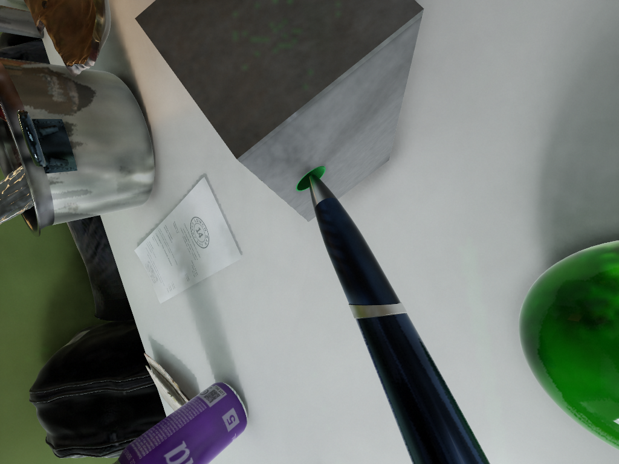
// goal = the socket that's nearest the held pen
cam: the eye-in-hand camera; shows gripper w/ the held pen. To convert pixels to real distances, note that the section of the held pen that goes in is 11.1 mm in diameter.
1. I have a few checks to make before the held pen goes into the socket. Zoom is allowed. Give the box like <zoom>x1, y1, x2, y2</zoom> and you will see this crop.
<zoom>290, 140, 420, 270</zoom>
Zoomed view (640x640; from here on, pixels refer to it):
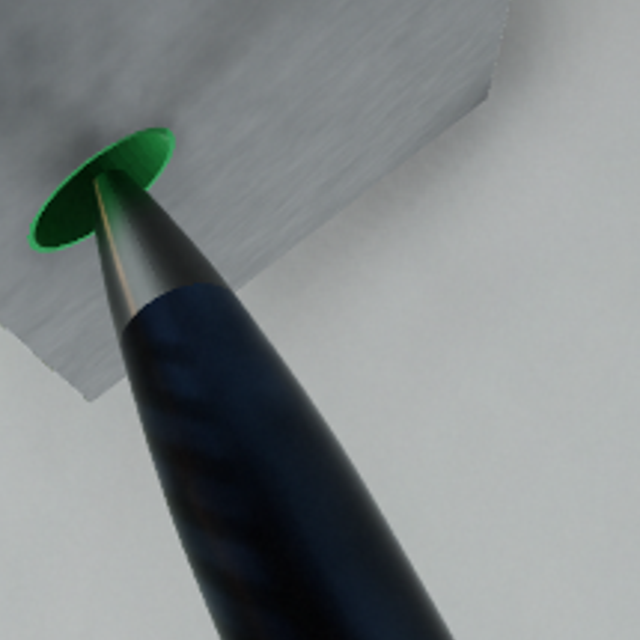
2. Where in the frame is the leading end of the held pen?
(111, 186)
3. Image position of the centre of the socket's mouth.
(102, 191)
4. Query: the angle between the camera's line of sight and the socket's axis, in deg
69.5
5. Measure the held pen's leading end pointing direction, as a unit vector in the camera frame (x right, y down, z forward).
[-0.31, -0.76, 0.58]
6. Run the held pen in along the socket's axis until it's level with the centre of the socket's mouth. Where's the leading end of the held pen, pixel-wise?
(103, 176)
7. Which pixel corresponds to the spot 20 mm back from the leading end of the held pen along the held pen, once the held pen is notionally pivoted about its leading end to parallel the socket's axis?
(284, 407)
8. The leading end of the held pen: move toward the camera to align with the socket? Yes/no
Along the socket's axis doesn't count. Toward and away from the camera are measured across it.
no
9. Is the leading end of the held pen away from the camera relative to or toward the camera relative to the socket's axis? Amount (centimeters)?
0.2 cm toward
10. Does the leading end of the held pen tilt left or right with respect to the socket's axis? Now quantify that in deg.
8.8° right
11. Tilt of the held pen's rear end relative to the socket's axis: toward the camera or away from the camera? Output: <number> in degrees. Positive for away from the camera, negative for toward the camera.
-24.9
